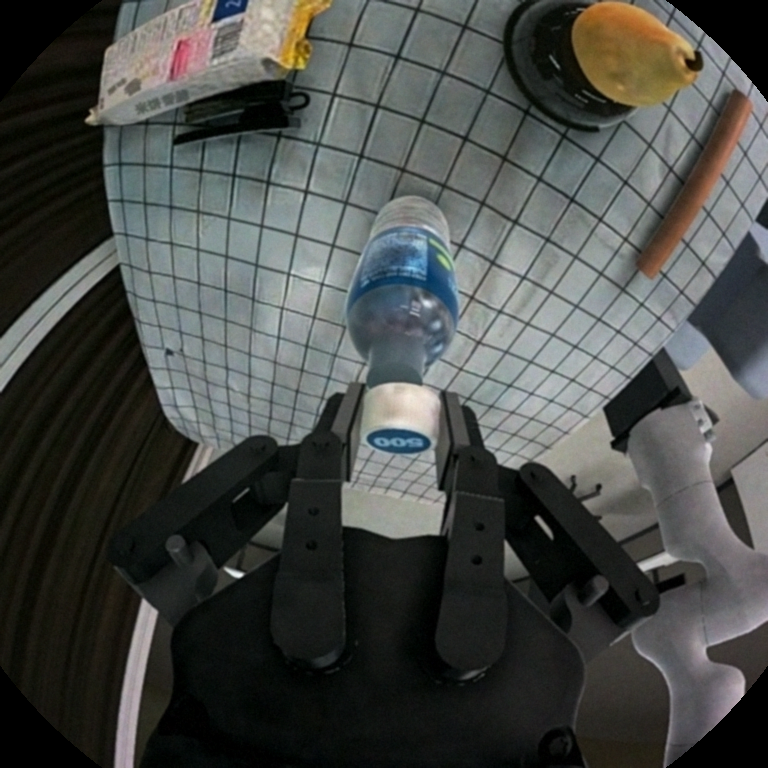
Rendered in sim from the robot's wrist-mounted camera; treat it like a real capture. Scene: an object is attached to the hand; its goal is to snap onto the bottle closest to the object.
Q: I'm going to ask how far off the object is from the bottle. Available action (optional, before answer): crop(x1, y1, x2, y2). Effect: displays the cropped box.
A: crop(340, 310, 470, 440)
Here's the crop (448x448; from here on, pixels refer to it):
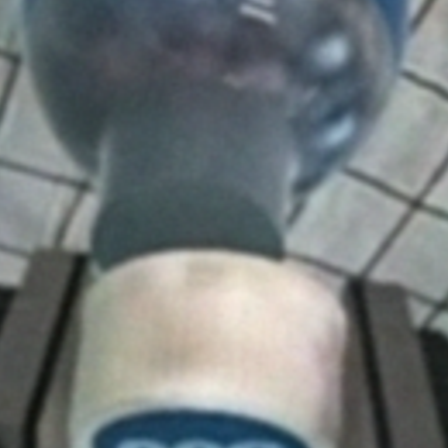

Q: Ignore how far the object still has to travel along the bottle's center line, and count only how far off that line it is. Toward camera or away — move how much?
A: 2 mm away from the camera.

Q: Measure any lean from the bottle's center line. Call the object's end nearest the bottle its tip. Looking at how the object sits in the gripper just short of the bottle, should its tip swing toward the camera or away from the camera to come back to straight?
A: Its tip should swing 10° away from the camera.

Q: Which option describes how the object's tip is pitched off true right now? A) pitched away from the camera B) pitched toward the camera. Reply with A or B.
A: B

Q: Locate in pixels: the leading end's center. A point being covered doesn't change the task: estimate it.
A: (213, 322)

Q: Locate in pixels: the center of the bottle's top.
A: (186, 251)

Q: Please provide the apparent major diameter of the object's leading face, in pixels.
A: 265 px

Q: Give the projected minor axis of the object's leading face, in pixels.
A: 131 px

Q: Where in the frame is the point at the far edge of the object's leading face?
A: (205, 381)

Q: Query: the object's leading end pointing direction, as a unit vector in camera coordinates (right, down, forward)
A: [0.10, -0.84, 0.54]

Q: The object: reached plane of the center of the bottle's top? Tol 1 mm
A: no

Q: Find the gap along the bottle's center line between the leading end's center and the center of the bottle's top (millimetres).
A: 13 mm

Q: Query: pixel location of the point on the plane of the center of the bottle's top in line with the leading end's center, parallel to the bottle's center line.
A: (220, 241)

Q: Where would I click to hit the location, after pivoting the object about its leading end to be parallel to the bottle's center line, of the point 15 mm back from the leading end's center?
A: (203, 428)

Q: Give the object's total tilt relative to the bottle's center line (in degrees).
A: 10°
